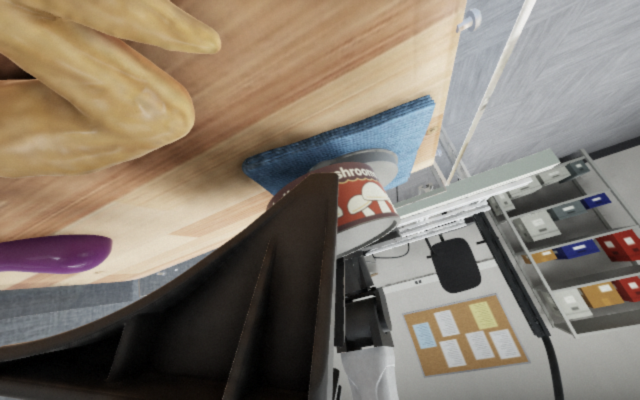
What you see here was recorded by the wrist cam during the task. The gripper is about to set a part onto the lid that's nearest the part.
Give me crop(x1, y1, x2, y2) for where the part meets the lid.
crop(90, 10, 410, 330)
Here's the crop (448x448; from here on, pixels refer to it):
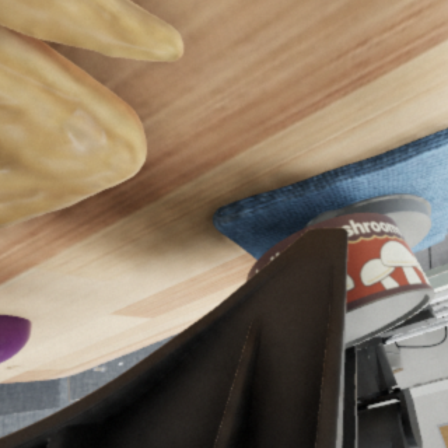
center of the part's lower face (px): (324, 263)
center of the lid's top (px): (369, 248)
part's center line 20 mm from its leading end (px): (343, 307)
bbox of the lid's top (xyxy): [308, 212, 433, 274]
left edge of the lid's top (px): (309, 267)
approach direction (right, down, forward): [-0.25, -0.90, 0.34]
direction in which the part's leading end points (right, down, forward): [-0.36, -0.85, 0.39]
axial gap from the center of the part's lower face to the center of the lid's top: 10 mm
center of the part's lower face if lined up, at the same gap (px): (376, 267)
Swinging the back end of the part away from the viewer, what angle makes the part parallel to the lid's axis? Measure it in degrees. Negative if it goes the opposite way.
+2
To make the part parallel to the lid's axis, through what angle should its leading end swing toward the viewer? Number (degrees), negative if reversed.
+2
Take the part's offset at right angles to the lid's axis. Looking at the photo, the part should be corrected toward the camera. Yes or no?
No
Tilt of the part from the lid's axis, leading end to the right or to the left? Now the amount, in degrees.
7 degrees left
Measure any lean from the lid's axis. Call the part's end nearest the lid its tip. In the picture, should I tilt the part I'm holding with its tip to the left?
No
